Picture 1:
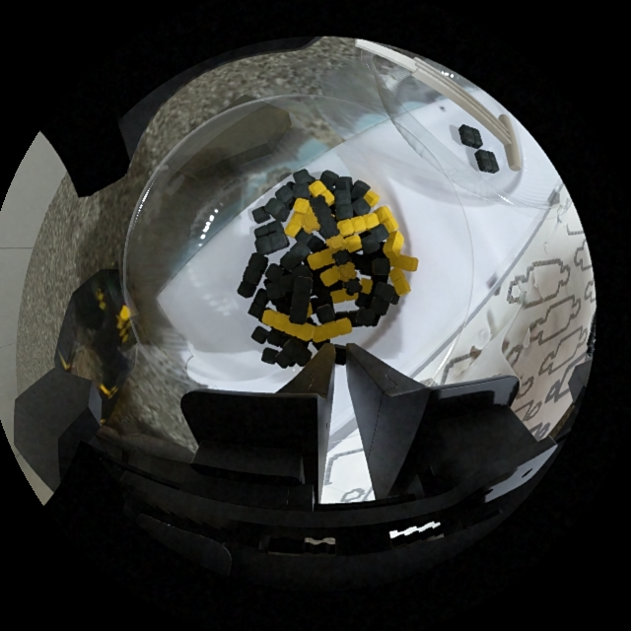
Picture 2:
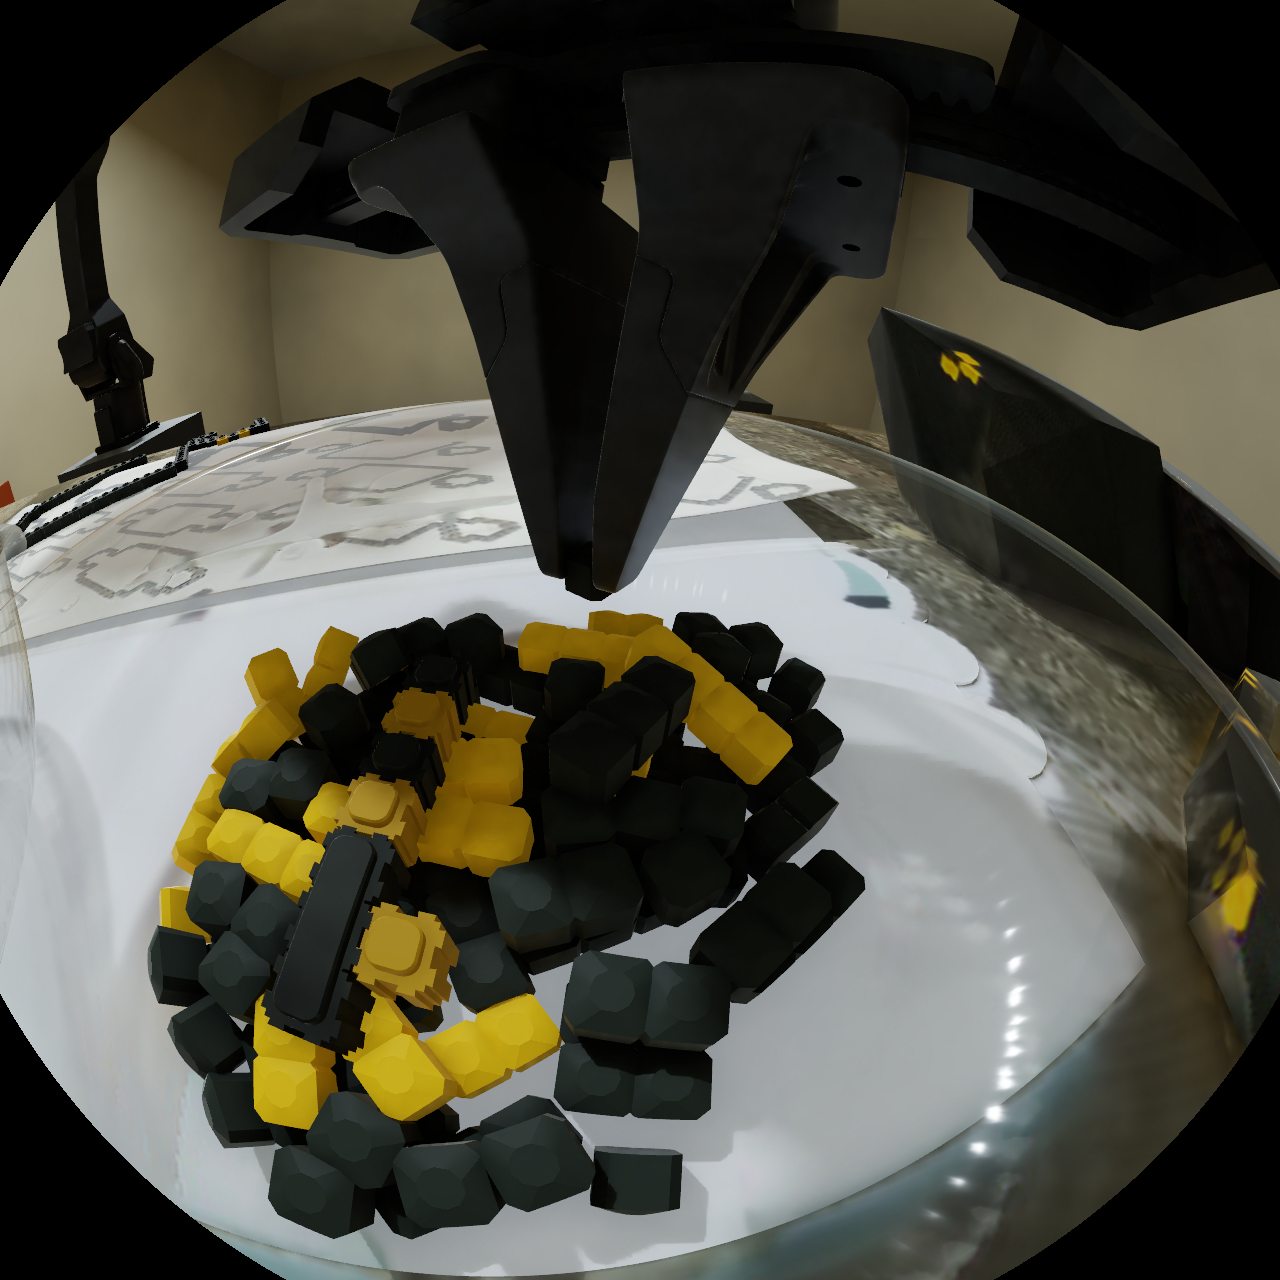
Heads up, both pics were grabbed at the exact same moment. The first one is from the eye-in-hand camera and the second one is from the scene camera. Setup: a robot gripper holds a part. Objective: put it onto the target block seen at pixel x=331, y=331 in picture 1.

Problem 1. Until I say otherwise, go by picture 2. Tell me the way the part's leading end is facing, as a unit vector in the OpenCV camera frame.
[-0.04, 0.79, 0.61]
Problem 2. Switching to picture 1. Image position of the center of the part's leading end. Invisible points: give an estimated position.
(338, 352)
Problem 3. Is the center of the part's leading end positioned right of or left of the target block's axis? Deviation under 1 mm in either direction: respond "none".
Right
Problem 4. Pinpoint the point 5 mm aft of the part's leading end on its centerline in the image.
(339, 355)
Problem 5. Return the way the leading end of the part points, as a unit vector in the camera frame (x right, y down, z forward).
[0.01, -0.14, 0.99]
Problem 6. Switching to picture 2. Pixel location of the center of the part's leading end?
(593, 585)
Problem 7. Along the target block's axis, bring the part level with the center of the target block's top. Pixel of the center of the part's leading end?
(593, 602)
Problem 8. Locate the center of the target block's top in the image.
(582, 637)
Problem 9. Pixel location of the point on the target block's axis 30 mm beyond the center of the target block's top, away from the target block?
(589, 460)
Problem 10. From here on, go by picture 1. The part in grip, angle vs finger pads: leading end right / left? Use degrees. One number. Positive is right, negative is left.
0
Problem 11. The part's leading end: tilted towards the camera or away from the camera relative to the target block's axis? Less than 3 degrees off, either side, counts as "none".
none
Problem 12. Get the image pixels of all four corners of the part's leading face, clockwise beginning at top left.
(332, 343), (348, 346), (344, 361), (328, 358)
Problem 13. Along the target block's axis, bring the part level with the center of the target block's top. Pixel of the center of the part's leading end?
(338, 350)
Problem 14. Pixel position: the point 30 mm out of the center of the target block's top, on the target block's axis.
(332, 348)
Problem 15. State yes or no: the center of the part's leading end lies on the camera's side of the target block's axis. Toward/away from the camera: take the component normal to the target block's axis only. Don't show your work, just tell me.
No
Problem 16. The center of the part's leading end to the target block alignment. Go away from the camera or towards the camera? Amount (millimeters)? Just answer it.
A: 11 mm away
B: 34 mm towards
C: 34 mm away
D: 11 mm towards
D
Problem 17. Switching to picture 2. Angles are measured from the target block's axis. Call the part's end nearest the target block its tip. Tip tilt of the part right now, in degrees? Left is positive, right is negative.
-3°
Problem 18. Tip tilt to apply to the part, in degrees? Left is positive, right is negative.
+3°
